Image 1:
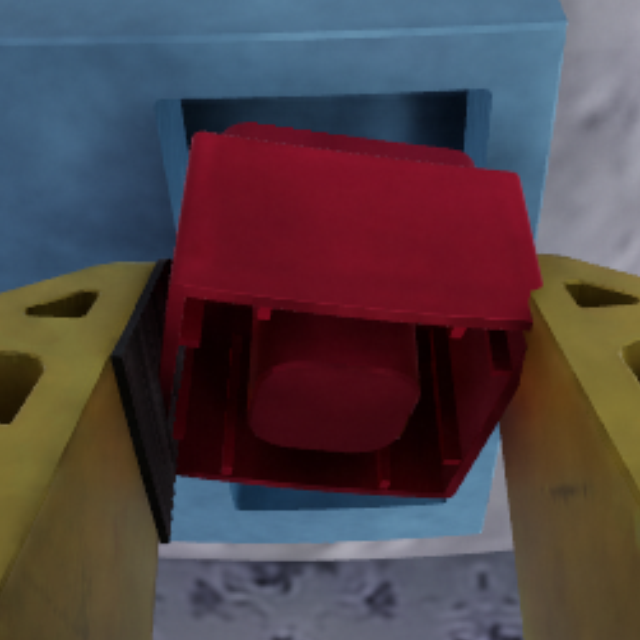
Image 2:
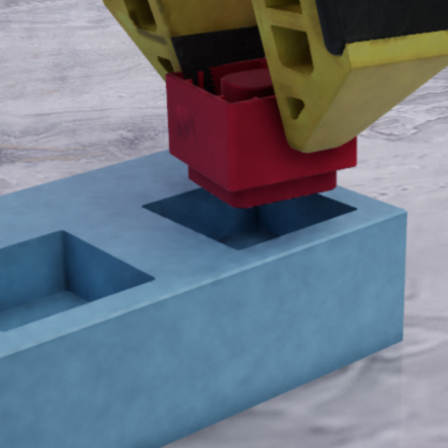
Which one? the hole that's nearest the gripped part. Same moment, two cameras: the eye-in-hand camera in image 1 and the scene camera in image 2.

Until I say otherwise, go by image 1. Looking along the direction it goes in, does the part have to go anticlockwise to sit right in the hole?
Yes

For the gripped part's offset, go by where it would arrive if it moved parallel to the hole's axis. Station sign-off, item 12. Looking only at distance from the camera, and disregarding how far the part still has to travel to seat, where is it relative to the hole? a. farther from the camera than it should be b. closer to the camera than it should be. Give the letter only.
b

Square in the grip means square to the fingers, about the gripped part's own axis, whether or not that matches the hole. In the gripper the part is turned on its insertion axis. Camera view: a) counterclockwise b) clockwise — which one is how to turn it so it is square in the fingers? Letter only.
a
